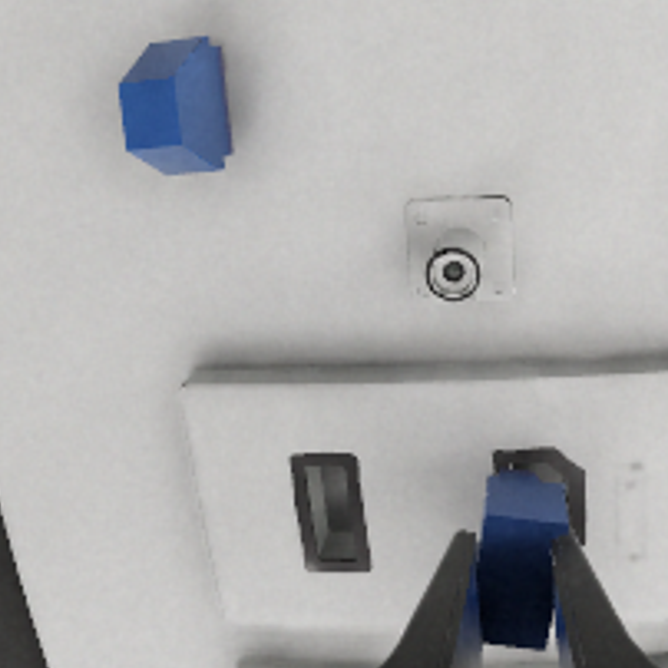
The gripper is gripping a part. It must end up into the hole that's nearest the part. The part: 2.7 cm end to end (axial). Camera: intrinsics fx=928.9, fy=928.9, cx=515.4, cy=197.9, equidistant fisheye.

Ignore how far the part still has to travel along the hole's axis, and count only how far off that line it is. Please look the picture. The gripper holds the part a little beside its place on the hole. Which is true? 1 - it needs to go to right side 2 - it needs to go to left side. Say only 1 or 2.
1
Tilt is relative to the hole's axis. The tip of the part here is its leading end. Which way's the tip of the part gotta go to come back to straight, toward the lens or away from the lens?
Toward
